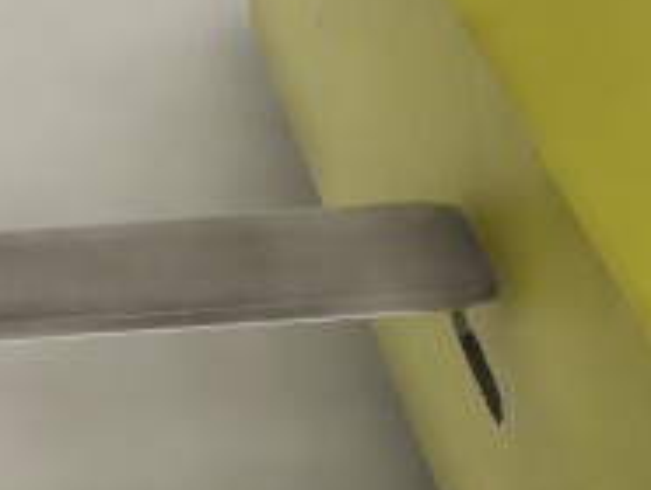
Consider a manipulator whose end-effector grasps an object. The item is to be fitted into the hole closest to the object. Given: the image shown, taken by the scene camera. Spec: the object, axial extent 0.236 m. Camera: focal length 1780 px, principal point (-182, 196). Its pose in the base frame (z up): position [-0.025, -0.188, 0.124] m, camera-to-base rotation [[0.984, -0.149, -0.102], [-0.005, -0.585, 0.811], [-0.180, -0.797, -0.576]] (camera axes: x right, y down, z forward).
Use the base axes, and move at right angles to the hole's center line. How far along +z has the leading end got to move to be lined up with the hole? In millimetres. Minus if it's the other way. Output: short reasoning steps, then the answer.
Move toward the bottom of the picture ≈ 7.6 mm, along [0.00, -0.67, -0.75]
Move to the far side ≈ 7.0 mm, along [0.00, 0.75, -0.67]
z: 7.6 × -0.75 + 7.0 × -0.67 = -10.4 mm
=> -10.4
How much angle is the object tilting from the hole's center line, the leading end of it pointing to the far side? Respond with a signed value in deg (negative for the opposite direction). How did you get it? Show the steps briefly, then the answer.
If it were straight, the object would be seen about 76° from end-on
It's seen about 72° from end-on
Its tail end leans 76 - 72 = 4° to the near side, so its leading end points to the far side
=> +4
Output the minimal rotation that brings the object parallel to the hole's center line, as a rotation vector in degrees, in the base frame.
[0, -5, 0]
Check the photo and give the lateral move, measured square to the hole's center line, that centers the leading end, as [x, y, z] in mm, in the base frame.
[0.0, 0.2, -10.3]
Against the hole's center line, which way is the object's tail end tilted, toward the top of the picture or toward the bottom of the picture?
up
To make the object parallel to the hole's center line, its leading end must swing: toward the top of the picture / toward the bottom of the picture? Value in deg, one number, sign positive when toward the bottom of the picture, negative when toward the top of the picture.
-4
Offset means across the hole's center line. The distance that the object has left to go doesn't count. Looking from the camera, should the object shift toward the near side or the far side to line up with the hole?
Far side
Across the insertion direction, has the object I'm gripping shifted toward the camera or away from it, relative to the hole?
It has shifted toward the camera.
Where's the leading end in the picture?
(476, 251)
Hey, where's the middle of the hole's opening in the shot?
(475, 356)
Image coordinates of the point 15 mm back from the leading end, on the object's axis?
(263, 266)
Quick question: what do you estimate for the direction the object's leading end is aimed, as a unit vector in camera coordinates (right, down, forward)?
[1.00, -0.07, -0.04]
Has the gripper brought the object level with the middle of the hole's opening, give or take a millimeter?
yes
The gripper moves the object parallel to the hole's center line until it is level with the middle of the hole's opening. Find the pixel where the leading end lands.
(480, 250)
